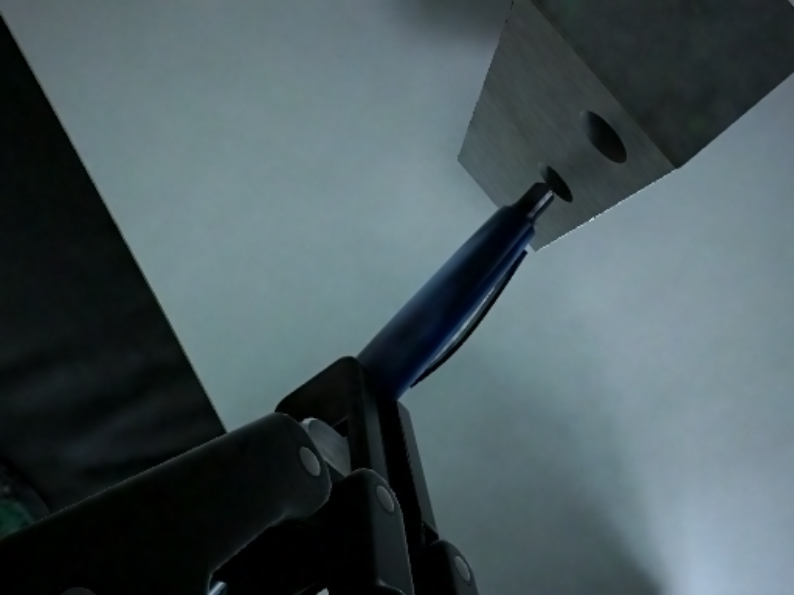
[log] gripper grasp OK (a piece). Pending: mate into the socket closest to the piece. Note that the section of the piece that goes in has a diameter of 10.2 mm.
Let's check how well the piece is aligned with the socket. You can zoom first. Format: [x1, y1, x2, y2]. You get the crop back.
[380, 120, 620, 360]
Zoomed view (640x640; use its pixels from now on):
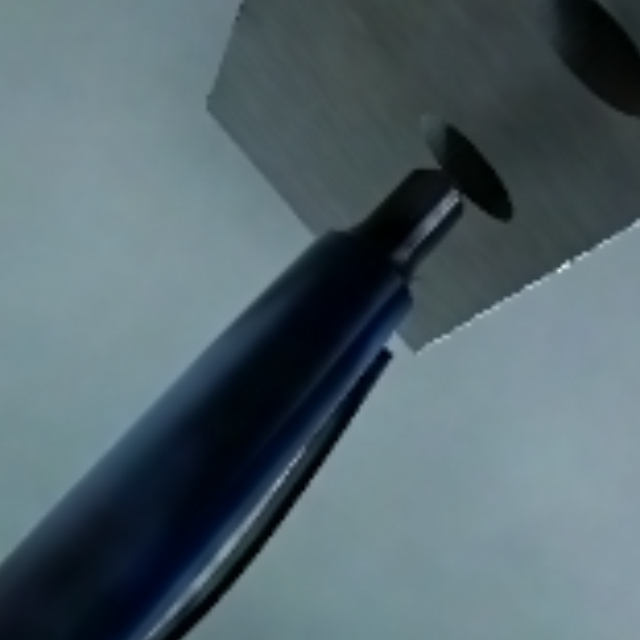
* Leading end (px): (448, 181)
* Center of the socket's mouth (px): (466, 168)
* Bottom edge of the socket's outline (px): (510, 220)
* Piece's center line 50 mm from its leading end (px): (62, 612)
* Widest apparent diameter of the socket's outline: 137 px
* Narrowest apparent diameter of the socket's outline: 40 px
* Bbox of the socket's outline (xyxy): [420, 114, 513, 221]
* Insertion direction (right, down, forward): [0.77, -0.64, 0.03]
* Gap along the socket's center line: 3.0 mm
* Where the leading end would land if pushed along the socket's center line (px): (475, 158)
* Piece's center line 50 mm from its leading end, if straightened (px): (0, 555)
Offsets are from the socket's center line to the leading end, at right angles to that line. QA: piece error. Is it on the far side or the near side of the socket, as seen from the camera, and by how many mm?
Near side, 3.8 mm
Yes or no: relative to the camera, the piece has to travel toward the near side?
No
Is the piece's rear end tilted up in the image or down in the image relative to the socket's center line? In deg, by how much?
Down, 7.8 deg
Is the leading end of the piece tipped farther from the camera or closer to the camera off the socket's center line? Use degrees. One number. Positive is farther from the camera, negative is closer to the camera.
8.4
